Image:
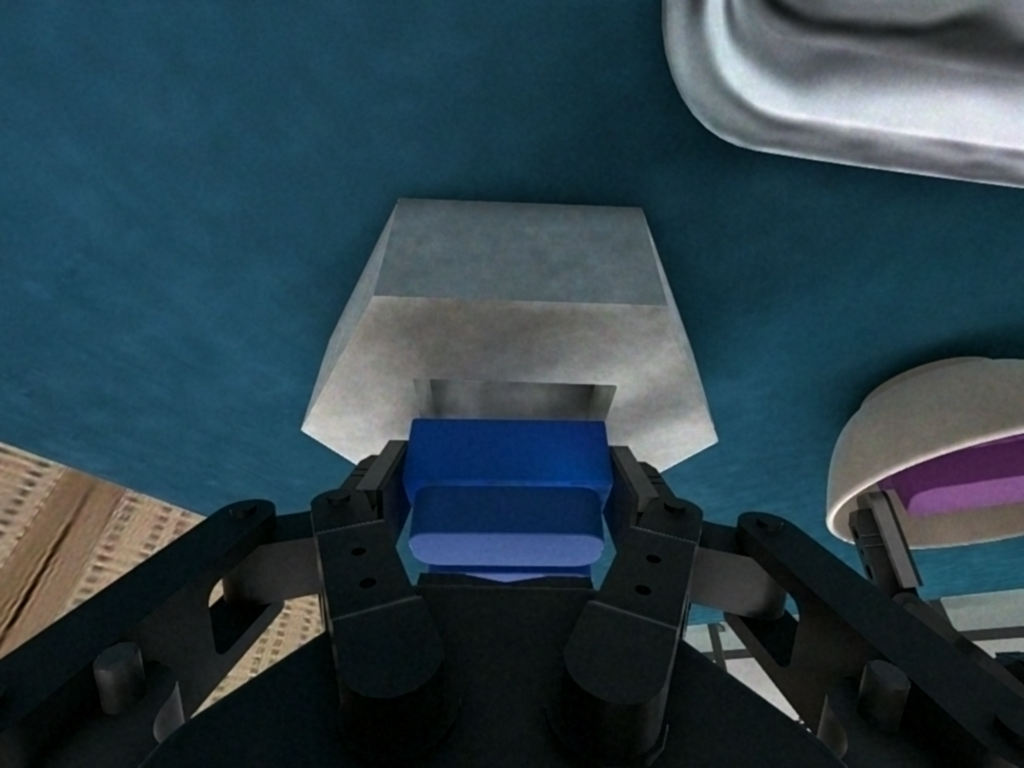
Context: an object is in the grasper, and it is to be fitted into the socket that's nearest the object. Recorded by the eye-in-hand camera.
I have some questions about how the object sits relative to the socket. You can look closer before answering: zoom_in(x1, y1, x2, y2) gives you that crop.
zoom_in(390, 300, 730, 640)
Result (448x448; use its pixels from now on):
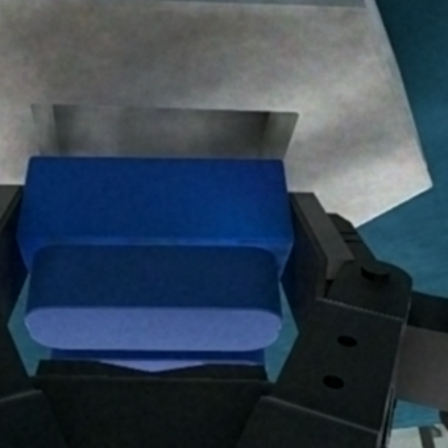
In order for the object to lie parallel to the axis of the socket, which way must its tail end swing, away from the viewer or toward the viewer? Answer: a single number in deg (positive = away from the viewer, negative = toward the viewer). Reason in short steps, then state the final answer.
If it were straight, the object would be seen about 62° from end-on
It's seen about 61° from end-on
Its tail end leans 62 - 61 = 1° toward the viewer, so its leading end points away from the viewer
=> 1
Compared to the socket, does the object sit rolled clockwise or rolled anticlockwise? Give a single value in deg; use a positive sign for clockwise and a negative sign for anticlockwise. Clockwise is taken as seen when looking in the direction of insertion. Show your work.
Across its leading end, its midline runs from [46, 218] to [267, 221]
Matched to the socket, that would run from [45, 216] to [266, 223]
So it's rolled about 2° anticlockwise
=> -2
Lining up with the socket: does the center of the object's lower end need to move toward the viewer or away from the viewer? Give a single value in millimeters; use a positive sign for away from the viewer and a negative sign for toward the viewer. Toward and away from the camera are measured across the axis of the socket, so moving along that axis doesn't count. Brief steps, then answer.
Leading end at [156, 219], socket at [160, 180]
Gap along the axis ≈ 8.6 mm
Pushed straight in, it lands at [157, 192]
Its miss has a component of 11.8 px away from the viewer
Scale that way ≈ 1.87 px/mm
Offset = 11.8 / 1.87 = 6.3 mm
=> -6.3
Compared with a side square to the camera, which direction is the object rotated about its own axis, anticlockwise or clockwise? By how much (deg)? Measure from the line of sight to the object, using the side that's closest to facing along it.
anticlockwise, 1 deg
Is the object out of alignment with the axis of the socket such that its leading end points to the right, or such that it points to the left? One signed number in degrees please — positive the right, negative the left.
0
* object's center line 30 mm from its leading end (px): [154, 328]
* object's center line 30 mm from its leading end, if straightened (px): [155, 329]
